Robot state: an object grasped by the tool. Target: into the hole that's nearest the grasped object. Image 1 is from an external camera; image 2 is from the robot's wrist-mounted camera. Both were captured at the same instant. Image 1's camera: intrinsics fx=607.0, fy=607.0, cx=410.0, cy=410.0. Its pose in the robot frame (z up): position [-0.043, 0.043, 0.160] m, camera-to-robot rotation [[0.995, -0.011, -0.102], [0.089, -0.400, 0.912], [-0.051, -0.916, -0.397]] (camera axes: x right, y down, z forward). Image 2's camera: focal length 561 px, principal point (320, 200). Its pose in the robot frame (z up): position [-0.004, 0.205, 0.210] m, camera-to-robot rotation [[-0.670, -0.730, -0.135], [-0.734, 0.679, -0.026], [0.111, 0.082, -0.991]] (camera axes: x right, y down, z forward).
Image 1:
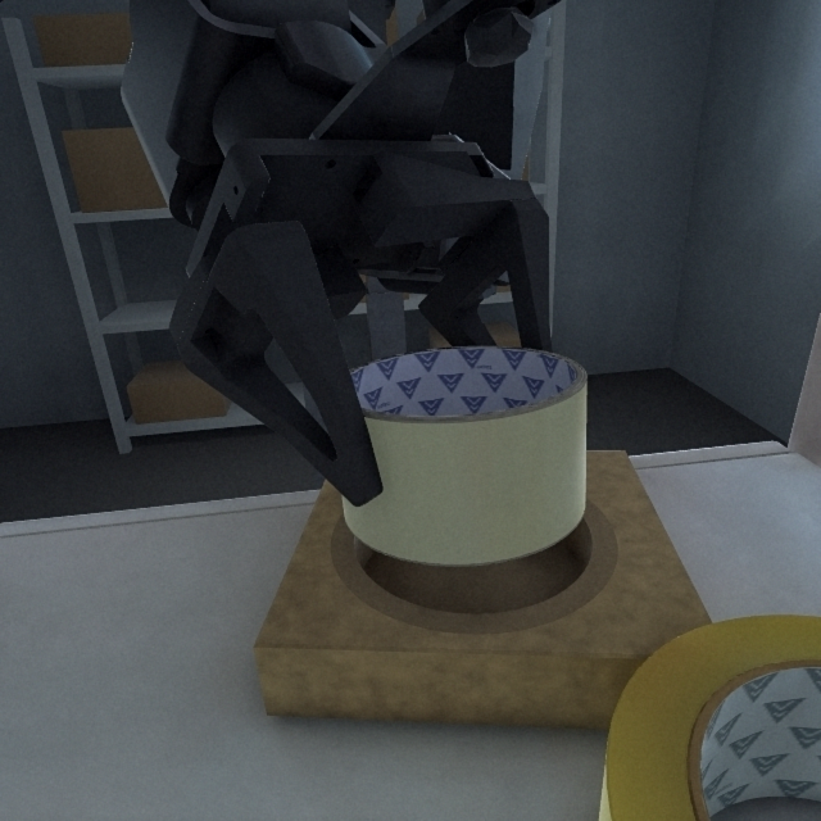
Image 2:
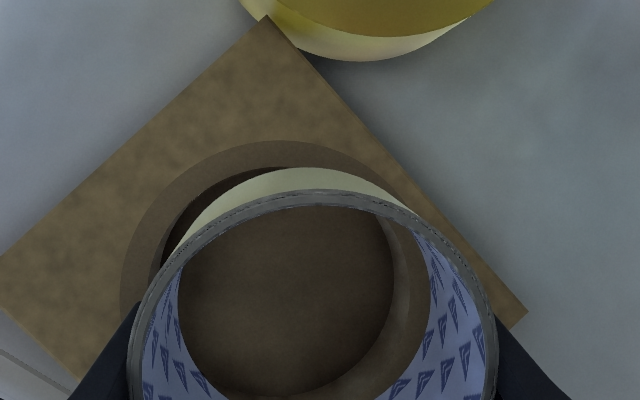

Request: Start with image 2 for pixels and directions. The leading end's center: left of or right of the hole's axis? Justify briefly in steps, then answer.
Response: Leading end at (306, 304), hole at (281, 298)
Gap along the axis ≈ 17.5 mm
Pushed straight in, it lands at (301, 290)
Its miss has a component of 20.1 px right
Scale that way ≈ 3.03 px/mm
Offset = 20.1 / 3.03 = 6.6 mm
So: Right

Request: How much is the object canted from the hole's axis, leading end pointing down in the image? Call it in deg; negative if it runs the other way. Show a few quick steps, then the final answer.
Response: Leading end at (306, 304)
30 mm back along its center line: (313, 345)
If it were straight, that would be at (316, 336)
The difference has a component of 9.5 px down in the image
At about 3.95 px/mm, that's 9.5 / 3.95 = 2.4 mm
Its tail end leans asin(2.4 / 30) = 5° that way, so its leading end points up in the image
So: -5

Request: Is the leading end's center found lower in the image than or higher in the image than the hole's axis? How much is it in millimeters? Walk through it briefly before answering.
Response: Leading end at (306, 304), hole at (281, 298)
Gap along the axis ≈ 17.5 mm
Pushed straight in, it lands at (301, 290)
Its miss has a component of 7.3 px up in the image
Scale that way ≈ 2.97 px/mm
Offset = 7.3 / 2.97 = 2.5 mm
So: Higher, 2.5 mm
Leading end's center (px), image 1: (462, 500)
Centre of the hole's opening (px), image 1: (470, 531)
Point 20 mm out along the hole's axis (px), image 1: (470, 484)
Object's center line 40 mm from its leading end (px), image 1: (455, 391)
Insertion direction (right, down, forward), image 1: [0.05, 0.92, 0.40]
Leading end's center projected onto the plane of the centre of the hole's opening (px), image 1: (463, 541)
